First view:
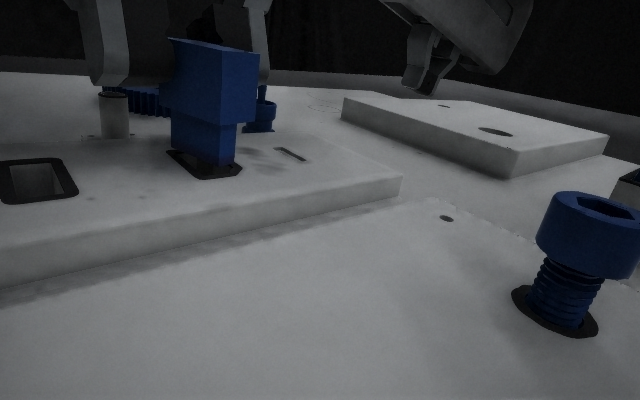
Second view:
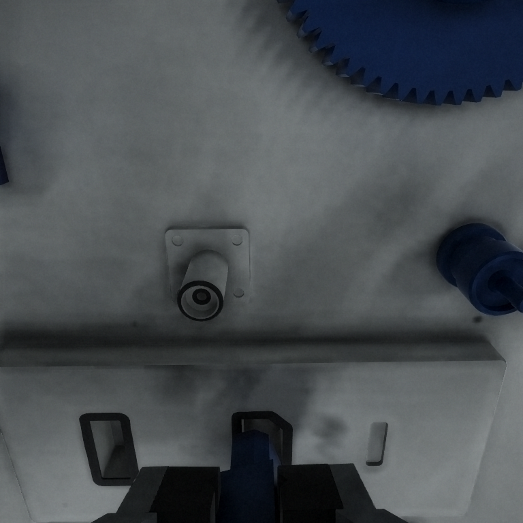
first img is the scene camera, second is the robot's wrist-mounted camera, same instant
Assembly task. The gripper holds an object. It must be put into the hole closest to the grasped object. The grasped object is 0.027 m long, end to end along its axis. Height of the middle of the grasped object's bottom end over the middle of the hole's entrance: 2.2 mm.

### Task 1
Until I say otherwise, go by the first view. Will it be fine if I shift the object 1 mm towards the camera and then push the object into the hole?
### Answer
No. That move goes the wrong way. Shift the object 1 mm away from the camera. Then push it straight in.
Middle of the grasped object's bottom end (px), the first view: x=205, y=154
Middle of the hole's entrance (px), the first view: x=206, y=161
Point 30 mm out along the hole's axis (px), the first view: x=209, y=40
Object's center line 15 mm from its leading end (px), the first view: x=207, y=96
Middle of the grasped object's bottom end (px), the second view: x=260, y=457
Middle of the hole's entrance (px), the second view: x=262, y=448
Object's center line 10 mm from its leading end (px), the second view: x=261, y=495
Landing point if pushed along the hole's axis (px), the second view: x=260, y=449
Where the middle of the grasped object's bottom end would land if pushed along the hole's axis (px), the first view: x=205, y=162
